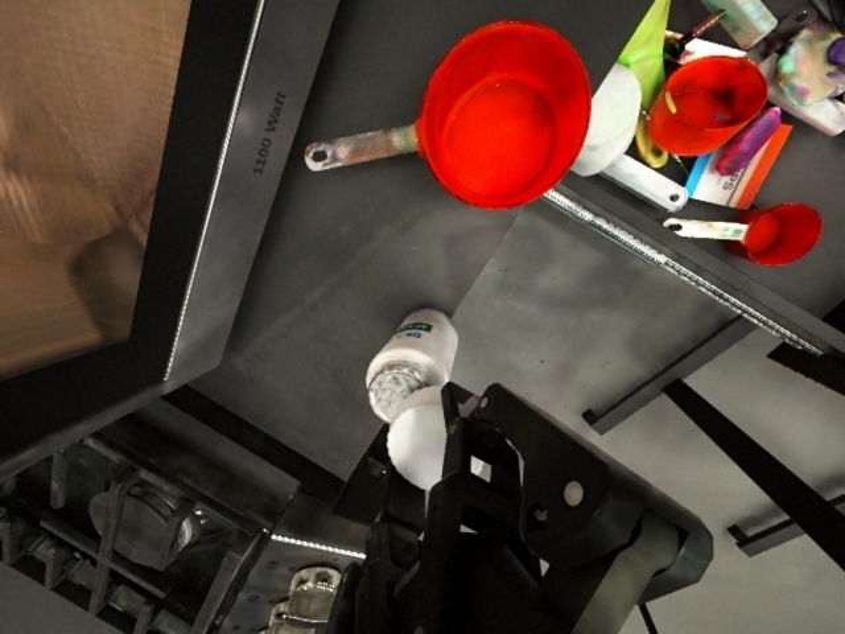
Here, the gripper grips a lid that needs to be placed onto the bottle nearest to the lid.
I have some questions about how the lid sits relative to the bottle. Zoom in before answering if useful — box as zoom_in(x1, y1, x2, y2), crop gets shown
zoom_in(310, 300, 590, 580)
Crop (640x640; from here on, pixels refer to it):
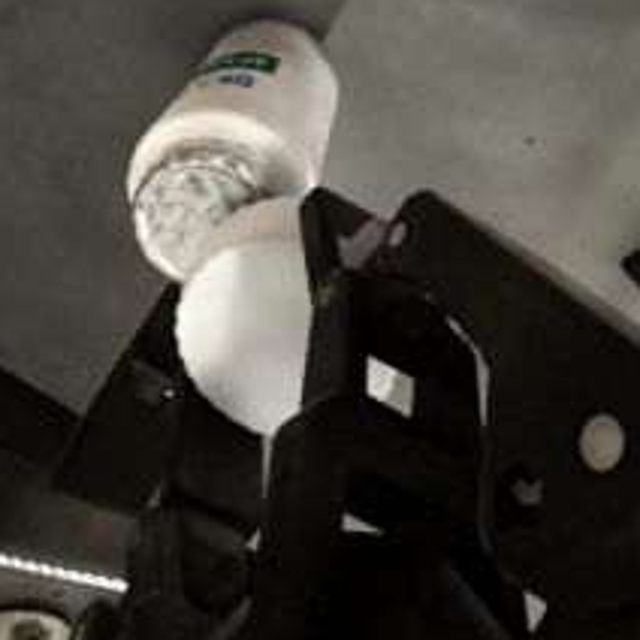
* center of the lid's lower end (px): (295, 295)
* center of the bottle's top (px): (205, 227)
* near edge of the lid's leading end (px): (329, 203)
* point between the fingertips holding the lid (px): (279, 288)
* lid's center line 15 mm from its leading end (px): (286, 330)
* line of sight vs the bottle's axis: 36 deg
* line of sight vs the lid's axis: 32 deg
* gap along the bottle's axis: 6.4 mm
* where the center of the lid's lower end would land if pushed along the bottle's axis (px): (299, 278)
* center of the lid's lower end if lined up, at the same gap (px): (198, 241)
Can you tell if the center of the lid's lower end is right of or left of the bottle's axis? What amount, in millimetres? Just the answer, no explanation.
right, 26.8 mm
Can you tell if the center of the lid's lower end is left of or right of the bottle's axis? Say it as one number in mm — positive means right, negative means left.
26.8
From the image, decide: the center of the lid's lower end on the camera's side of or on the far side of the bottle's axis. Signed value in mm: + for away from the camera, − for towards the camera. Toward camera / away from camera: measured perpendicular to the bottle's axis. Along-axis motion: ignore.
4.8
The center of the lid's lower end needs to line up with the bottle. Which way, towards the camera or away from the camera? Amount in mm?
towards, 4.8 mm
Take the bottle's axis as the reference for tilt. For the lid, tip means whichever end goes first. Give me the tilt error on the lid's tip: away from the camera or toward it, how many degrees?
Away from the camera, 7°
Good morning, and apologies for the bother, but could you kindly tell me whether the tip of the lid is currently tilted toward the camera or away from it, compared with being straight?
Away
